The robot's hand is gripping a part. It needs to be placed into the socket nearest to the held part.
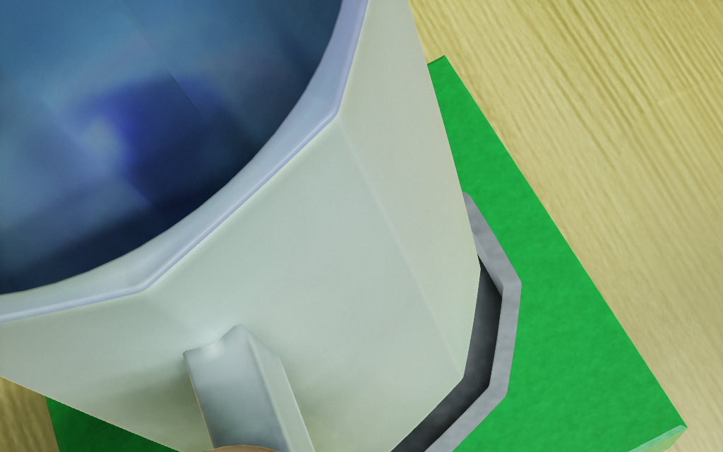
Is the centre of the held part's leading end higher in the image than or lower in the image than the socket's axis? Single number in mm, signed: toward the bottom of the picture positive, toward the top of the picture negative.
8.2

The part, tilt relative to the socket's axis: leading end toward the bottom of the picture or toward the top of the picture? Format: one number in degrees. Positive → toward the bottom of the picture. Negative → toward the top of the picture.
2

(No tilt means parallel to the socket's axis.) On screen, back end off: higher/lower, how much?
Higher, 2°

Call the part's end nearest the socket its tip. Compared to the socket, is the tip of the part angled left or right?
Right.

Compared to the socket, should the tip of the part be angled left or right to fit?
Left.
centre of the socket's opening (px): (342, 313)
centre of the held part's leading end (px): (306, 303)
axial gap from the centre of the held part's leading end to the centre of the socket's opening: 33.4 mm
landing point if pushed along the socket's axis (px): (338, 342)
